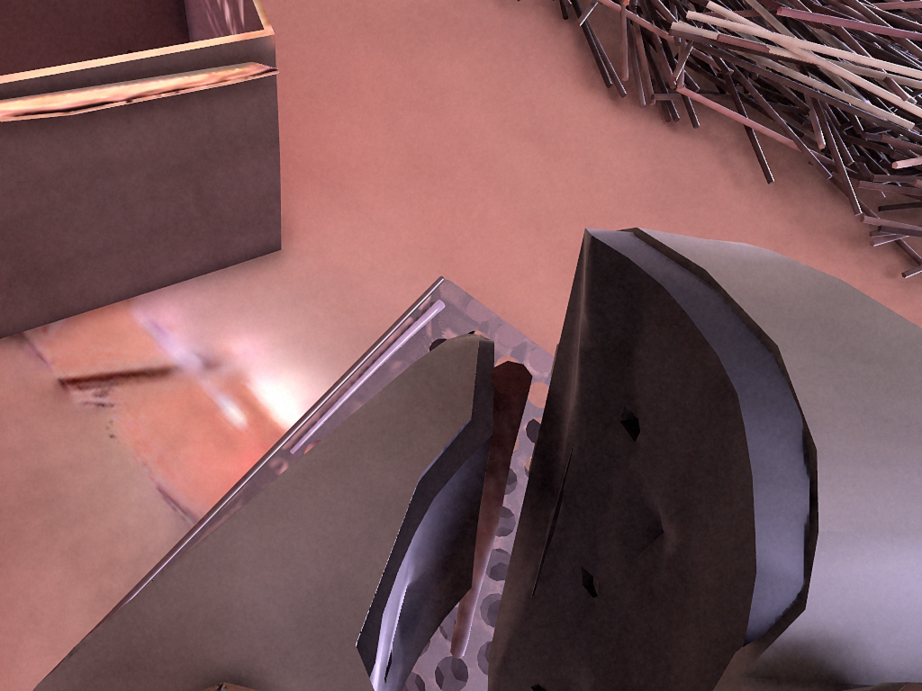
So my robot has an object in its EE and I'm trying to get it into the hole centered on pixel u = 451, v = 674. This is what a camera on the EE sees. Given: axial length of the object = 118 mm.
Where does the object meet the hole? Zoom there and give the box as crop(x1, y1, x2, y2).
crop(390, 551, 530, 691)
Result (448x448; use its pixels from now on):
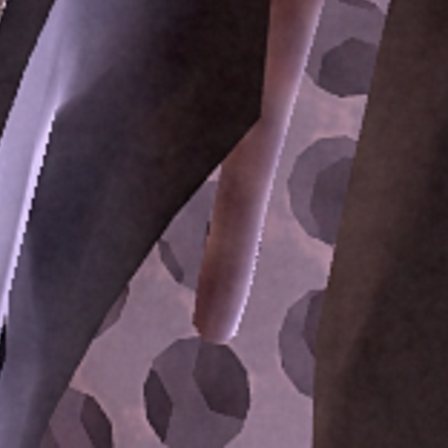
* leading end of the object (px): [216, 319]
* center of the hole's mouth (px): [198, 395]
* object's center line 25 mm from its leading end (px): [232, 237]
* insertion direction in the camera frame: [-0.17, 0.44, 0.88]
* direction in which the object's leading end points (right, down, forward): [-0.04, 0.55, 0.83]
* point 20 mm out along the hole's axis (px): [245, 384]
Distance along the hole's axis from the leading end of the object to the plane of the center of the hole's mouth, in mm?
Can't tell exactly from nearly end-on: probably 0 to 17 mm. A look from the side would settle it.
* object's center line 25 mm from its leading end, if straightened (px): [283, 292]
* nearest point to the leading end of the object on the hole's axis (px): [223, 389]
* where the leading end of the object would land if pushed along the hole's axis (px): [191, 329]
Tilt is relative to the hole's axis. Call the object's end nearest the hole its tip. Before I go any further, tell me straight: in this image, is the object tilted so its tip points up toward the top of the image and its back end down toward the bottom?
No
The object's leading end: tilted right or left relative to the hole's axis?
right
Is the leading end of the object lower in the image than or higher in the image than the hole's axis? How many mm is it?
4.5 mm higher
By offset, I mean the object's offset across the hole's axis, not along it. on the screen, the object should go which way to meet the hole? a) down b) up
a
